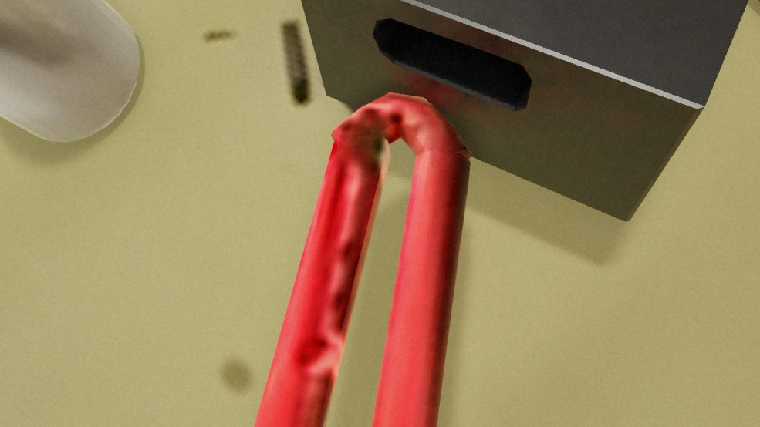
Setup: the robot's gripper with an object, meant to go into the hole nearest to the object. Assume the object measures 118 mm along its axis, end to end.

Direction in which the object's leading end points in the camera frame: [0.19, -0.92, 0.36]
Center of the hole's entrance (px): (448, 62)
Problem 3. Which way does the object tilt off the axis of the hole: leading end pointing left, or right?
Left
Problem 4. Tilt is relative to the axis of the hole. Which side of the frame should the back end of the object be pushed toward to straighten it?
Left
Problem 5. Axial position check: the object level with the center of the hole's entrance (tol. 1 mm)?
Yes
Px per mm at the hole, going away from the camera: 4.1
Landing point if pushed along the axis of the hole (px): (411, 93)
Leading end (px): (408, 98)
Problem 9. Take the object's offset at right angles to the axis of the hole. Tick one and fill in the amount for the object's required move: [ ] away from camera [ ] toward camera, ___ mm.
Toward camera, 12.6 mm
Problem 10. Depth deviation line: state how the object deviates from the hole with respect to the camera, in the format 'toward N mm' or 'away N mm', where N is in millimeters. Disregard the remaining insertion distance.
away 12.6 mm
